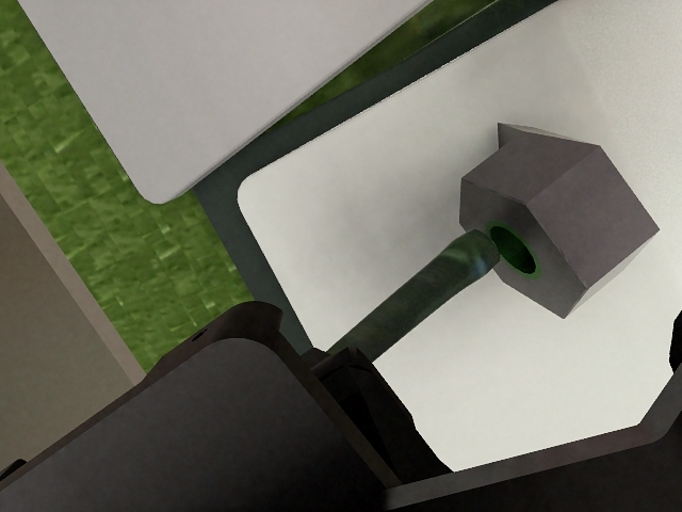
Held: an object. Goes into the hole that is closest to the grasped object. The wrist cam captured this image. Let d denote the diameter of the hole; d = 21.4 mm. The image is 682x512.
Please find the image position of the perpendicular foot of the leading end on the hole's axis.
(504, 256)

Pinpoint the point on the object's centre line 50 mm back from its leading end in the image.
(383, 327)

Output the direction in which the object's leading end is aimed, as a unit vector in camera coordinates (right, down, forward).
[0.79, -0.61, 0.09]

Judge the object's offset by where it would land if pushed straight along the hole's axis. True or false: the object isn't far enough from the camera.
False

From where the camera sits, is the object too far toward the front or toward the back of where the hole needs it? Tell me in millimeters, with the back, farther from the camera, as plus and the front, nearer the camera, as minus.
+2.3 mm

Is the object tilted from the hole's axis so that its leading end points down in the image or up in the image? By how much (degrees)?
Up, 1°

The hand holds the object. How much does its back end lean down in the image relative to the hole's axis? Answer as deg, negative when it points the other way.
+1

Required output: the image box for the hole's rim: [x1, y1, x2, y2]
[490, 226, 535, 274]

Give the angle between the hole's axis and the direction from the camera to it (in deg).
68°

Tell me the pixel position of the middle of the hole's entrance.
(512, 250)

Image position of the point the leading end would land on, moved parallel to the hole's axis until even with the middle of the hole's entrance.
(496, 235)

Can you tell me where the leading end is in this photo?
(488, 242)
